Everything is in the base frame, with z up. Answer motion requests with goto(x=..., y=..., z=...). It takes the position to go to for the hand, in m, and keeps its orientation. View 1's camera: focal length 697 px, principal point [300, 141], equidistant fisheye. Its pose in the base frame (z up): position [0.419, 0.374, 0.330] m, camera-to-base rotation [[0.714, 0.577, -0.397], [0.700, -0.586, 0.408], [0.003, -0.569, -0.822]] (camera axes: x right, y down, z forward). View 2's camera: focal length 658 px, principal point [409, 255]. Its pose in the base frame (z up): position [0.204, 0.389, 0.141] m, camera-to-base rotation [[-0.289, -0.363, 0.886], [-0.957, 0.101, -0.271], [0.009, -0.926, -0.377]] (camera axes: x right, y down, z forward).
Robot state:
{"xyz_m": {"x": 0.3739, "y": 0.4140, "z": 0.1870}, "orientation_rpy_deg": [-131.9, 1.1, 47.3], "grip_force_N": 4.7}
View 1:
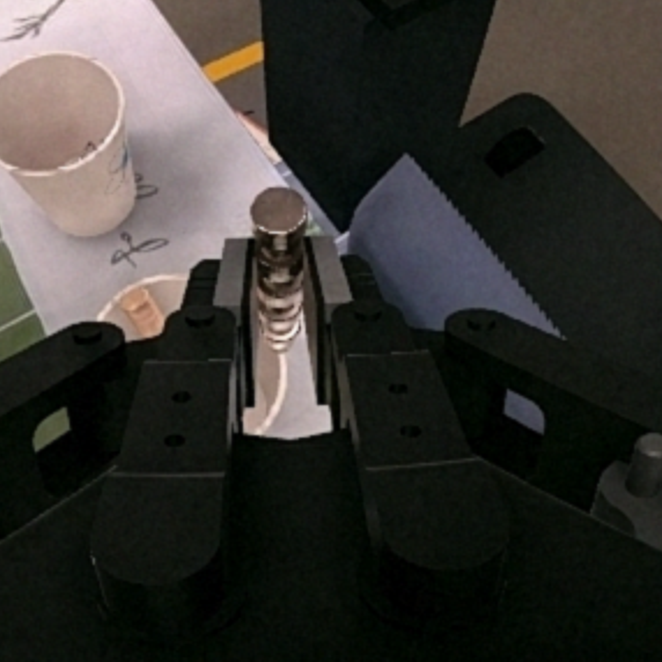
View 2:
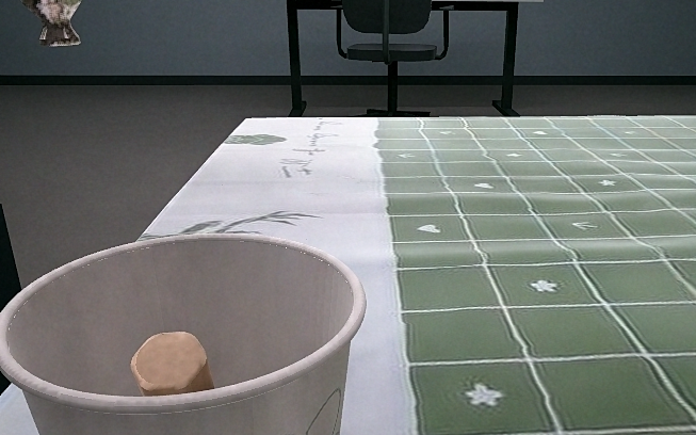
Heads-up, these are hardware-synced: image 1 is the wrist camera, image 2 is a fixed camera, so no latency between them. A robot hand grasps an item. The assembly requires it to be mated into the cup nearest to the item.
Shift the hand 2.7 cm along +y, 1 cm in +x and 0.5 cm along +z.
goto(x=0.3839, y=0.4410, z=0.1920)

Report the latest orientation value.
[-131.9, 1.1, 47.3]

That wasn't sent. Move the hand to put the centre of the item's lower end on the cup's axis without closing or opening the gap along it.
goto(x=0.3429, y=0.3917, z=0.1870)
